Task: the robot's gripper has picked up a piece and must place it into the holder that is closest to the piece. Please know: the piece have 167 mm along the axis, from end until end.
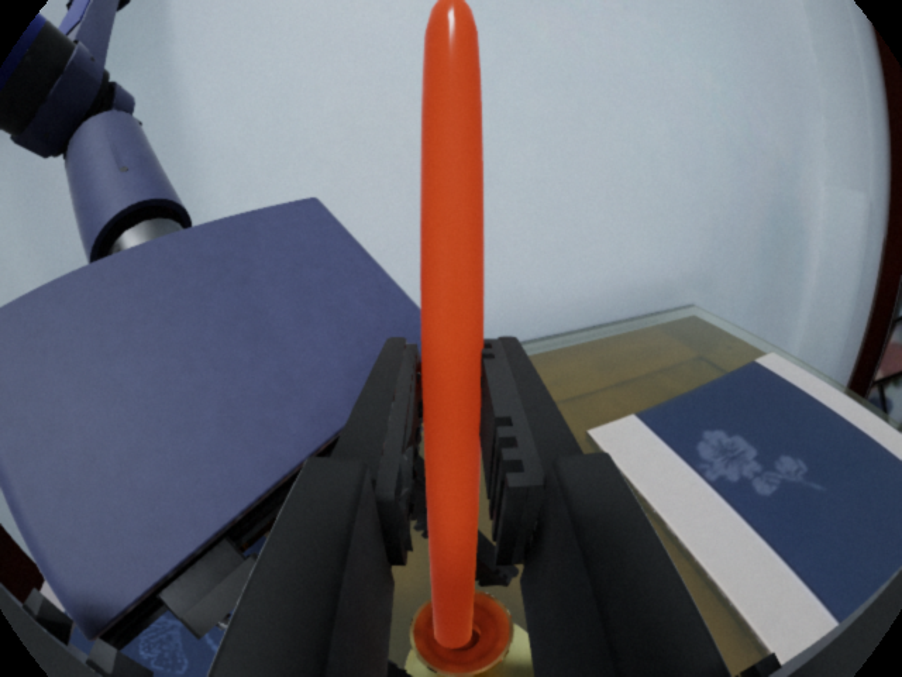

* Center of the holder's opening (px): (460, 630)
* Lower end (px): (452, 634)
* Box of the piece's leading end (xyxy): [434, 620, 471, 649]
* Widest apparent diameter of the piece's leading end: 37 px
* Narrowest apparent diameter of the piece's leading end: 29 px
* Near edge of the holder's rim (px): (474, 669)
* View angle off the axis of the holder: 20°
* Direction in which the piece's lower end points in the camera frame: [0.00, 0.97, 0.23]
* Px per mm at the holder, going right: 3.0
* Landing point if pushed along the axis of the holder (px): (455, 640)
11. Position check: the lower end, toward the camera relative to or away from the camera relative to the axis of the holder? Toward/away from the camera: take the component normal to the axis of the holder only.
Toward
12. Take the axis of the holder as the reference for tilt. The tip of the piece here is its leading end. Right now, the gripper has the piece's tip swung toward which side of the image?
Left
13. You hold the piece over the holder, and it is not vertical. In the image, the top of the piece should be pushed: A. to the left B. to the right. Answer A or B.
A
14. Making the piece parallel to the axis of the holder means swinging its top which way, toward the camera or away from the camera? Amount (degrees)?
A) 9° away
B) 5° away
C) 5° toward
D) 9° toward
D
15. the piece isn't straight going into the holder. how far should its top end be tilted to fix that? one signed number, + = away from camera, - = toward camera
-9°
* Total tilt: 13°
